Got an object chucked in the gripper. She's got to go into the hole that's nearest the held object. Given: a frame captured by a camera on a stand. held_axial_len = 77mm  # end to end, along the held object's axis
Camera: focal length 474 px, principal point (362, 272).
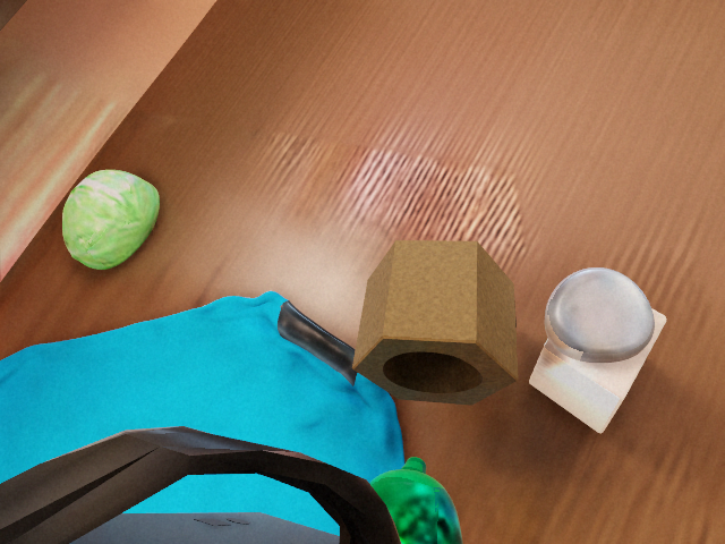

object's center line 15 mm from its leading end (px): (408, 521)
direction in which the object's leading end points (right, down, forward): [0.19, -0.82, 0.54]
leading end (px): (416, 458)
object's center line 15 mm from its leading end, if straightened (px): (411, 521)
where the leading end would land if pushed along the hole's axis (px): (423, 368)
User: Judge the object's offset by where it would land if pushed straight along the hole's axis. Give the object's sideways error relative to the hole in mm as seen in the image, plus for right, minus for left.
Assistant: -2.5 mm
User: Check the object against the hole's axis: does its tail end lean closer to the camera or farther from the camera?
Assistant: farther
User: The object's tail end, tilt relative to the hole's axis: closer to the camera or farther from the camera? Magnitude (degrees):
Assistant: farther, 3°
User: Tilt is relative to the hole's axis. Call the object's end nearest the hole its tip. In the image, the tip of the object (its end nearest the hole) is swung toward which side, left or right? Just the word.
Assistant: right
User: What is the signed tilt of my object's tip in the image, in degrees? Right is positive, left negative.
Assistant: 3°
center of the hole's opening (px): (431, 375)
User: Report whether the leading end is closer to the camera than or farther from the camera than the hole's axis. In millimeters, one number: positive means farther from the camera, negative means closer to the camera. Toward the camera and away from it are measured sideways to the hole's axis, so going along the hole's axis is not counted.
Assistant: -4.3
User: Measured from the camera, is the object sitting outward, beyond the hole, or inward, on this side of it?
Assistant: Inward
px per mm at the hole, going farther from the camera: 1.4
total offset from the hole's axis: 5.0 mm
